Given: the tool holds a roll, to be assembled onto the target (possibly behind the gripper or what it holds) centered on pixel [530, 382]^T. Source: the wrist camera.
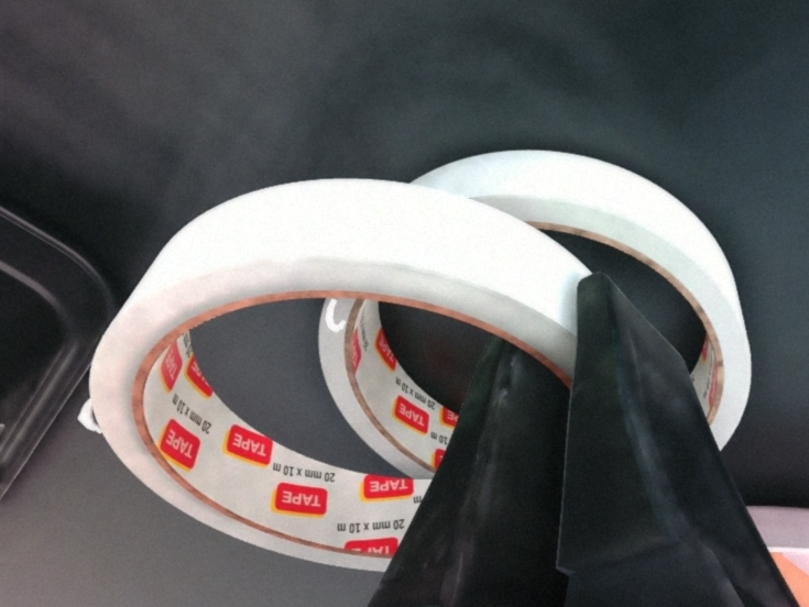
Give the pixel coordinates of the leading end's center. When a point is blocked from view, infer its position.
[396, 372]

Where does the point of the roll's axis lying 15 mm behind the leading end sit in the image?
[380, 439]

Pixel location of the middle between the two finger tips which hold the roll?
[577, 334]

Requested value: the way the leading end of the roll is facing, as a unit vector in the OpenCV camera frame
[0.01, -0.65, 0.76]

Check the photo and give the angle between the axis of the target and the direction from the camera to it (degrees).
45

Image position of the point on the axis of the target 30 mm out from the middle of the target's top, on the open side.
[510, 504]

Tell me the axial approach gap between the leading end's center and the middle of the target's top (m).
0.0093

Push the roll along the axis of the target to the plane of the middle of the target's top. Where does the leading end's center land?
[409, 341]

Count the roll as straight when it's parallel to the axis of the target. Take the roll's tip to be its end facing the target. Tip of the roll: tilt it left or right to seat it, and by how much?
Right by 6°

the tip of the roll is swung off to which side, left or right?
left

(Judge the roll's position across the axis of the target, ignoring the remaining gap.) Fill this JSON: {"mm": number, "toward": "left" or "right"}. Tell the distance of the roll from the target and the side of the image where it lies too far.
{"mm": 26.6, "toward": "left"}

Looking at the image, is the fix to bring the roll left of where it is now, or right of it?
The fix is to bring it right.

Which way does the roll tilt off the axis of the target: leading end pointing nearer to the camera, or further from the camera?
nearer

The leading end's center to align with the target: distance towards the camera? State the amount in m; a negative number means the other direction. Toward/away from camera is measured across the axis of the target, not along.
-0.0028
